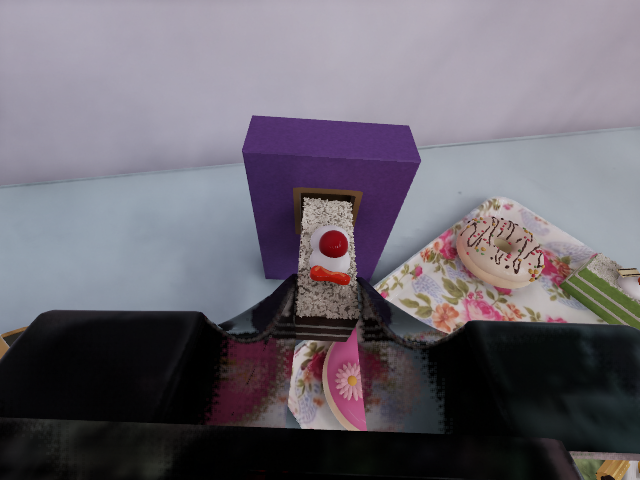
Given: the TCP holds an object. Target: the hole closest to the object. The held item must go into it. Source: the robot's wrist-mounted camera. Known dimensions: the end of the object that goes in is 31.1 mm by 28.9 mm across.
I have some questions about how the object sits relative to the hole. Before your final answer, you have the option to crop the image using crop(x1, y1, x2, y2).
crop(200, 160, 430, 390)
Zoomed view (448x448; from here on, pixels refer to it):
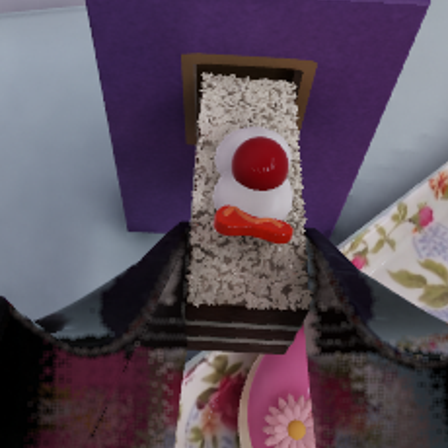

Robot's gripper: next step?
Roll the object 2.9° counterclockwise, as seen from its tail end. Then slide it straight in.

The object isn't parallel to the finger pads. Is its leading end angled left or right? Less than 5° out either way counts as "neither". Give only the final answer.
neither

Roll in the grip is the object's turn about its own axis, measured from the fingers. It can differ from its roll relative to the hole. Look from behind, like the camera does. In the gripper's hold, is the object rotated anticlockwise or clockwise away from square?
It's rotated clockwise by 6.5 degrees.

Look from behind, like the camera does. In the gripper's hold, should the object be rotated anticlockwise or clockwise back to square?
It should be rotated anticlockwise by 6.5 degrees.

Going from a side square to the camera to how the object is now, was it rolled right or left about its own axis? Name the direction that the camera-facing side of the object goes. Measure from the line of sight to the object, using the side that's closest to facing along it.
right

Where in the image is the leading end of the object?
(242, 109)

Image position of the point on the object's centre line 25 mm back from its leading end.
(242, 171)

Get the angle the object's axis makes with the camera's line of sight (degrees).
46.4

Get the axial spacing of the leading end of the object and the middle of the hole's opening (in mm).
1.4

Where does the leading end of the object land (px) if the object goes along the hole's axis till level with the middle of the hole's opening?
(242, 106)
